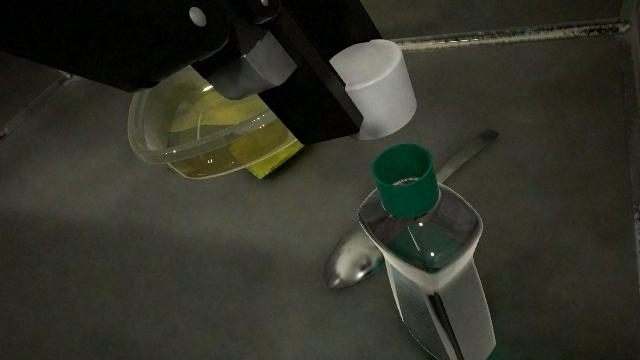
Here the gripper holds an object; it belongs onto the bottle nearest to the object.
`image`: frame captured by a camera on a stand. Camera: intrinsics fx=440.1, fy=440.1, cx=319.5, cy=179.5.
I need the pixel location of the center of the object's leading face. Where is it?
(377, 113)
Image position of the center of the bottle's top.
(401, 164)
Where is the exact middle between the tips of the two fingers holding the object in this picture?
(350, 98)
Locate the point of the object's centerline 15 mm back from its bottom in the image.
(362, 71)
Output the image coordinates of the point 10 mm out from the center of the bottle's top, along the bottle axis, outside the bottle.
(395, 142)
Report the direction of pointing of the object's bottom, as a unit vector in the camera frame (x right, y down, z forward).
[0.36, 0.67, 0.65]
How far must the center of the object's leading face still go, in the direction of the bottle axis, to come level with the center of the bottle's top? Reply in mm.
22.0 mm
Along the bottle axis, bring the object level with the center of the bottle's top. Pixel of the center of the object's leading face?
(392, 165)
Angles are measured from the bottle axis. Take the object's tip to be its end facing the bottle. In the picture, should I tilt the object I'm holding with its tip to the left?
Yes
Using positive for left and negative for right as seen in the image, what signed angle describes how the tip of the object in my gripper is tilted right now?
-3°
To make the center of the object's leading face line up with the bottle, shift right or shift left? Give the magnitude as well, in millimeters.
right, 2.8 mm
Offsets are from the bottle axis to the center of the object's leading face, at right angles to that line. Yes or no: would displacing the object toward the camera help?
Yes
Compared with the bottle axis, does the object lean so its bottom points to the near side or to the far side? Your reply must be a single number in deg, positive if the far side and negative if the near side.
-1
